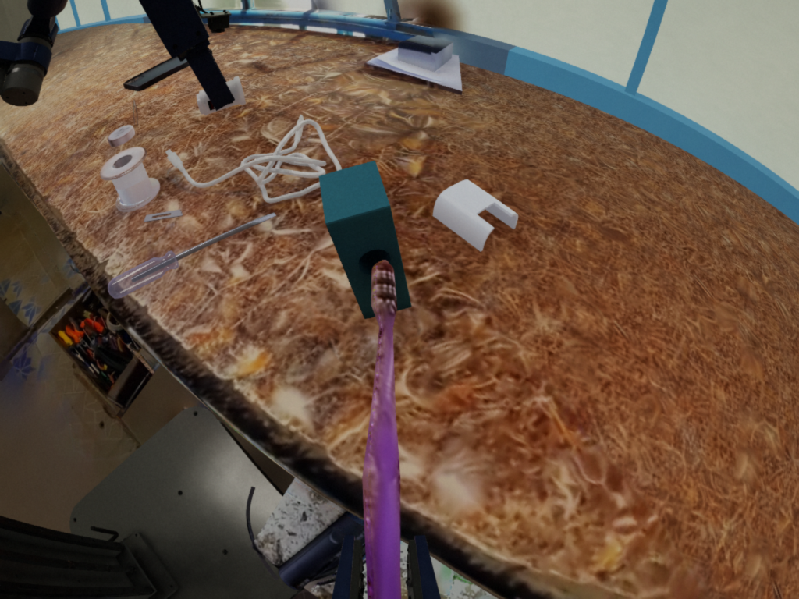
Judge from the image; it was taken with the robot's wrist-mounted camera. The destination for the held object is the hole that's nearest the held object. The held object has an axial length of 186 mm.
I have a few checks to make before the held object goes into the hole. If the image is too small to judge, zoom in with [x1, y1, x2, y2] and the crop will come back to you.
[320, 220, 450, 350]
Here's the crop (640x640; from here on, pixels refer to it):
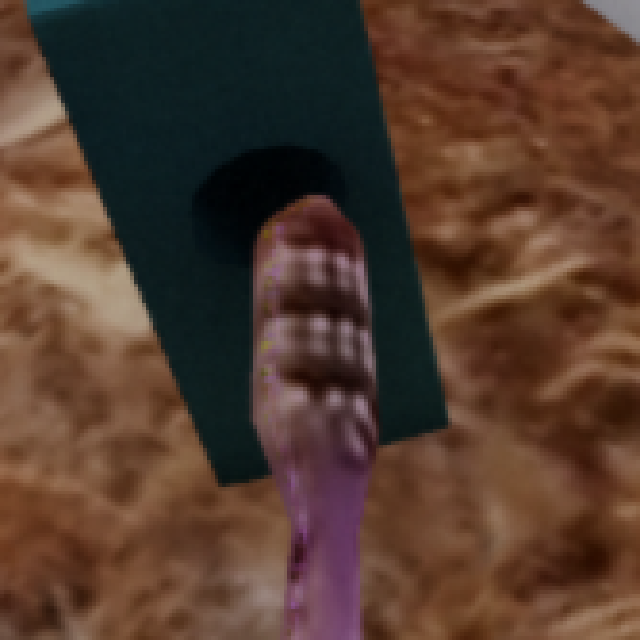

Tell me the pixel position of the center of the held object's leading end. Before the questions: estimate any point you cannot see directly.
(310, 217)

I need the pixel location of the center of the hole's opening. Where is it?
(264, 208)

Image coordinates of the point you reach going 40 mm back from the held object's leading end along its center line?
(309, 543)

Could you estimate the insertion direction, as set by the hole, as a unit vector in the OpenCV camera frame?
[-0.23, -0.79, 0.56]

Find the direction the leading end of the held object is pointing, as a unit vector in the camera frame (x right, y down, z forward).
[-0.02, -0.83, 0.56]

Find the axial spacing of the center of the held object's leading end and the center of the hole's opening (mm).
4 mm

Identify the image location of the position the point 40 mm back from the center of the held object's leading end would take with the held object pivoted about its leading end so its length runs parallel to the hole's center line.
(396, 529)

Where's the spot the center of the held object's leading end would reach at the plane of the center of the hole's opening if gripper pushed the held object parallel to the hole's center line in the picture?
(302, 188)

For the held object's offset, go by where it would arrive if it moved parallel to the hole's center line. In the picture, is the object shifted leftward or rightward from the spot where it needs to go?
It's shifted rightward.

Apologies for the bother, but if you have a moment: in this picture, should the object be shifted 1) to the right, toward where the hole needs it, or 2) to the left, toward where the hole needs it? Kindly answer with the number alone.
2

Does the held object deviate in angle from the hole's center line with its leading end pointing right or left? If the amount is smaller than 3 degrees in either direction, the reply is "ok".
Right

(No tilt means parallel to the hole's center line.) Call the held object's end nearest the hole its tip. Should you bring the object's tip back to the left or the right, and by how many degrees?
The left, 12°
